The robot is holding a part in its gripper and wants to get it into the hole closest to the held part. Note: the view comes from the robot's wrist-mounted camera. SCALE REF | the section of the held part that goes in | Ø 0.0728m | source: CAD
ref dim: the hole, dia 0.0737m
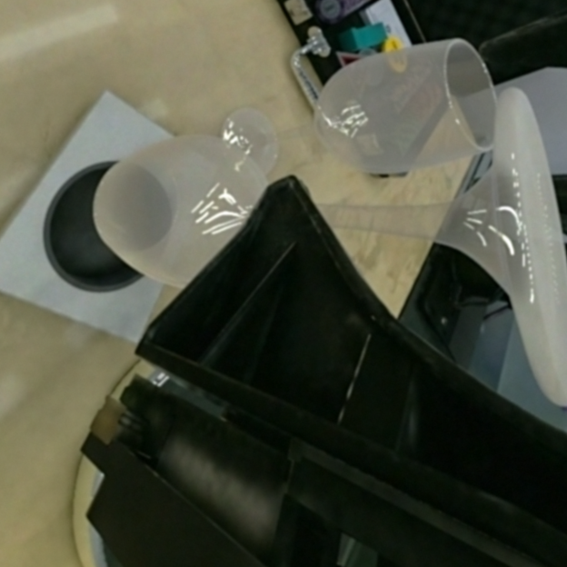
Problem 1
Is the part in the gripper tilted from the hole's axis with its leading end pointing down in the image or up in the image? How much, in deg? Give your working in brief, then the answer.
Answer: Leading end at (140, 203)
50 mm back along its center line: (186, 206)
If it were straight, that would be at (173, 204)
The difference has a component of 0.5 px down in the image
At about 1.92 px/mm, that's 0.5 / 1.92 = 0.3 mm
Its back end leans asin(0.3 / 50) = 0° that way
Answer: 0 deg
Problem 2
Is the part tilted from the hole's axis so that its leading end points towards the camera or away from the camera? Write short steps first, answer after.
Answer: Leading end at (140, 203)
50 mm back along its center line: (186, 206)
If it were straight, that would be at (173, 204)
The difference has a component of 13.6 px away from the camera
At about 1.67 px/mm, that's 13.6 / 1.67 = 8.1 mm
Its back end leans asin(8.1 / 50) = 9° that way, so its leading end points towards the camera
Answer: towards
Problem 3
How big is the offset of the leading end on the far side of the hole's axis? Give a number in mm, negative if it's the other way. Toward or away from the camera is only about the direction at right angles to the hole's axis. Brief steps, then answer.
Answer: Leading end at (140, 203), hole at (113, 223)
Gap along the axis ≈ 9.3 mm
Pushed straight in, it lands at (135, 203)
Its miss has a component of 18.0 px away from the camera
Scale that way ≈ 1.5 px/mm
Offset = 18.0 / 1.5 = 12.0 mm
Answer: 12.0
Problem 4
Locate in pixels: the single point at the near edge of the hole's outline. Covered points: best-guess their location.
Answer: (51, 218)
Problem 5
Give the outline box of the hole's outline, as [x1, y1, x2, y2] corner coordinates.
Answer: [49, 165, 167, 286]
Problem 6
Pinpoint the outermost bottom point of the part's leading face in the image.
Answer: (132, 254)
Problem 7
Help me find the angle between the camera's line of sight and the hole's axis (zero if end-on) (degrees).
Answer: 17
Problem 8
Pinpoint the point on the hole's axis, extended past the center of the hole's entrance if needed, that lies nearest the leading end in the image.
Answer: (118, 224)
